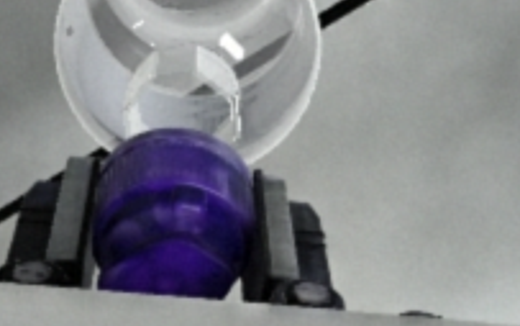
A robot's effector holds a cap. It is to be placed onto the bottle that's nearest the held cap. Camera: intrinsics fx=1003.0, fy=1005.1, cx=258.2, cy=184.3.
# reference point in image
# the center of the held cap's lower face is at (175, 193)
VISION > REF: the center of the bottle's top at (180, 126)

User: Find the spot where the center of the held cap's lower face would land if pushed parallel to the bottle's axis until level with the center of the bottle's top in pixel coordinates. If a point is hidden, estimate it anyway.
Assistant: (179, 145)

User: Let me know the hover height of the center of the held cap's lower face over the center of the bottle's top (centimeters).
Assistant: 2.5 cm

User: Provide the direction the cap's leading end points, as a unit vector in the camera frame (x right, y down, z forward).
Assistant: [-0.03, -0.60, 0.80]

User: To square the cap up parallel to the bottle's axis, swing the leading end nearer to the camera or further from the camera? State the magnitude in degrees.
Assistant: further, 12°

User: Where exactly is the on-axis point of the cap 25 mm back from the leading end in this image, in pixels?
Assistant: (170, 277)

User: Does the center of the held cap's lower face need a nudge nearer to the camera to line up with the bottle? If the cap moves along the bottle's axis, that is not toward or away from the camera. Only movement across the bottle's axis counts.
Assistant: yes

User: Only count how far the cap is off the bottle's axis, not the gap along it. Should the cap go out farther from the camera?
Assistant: No
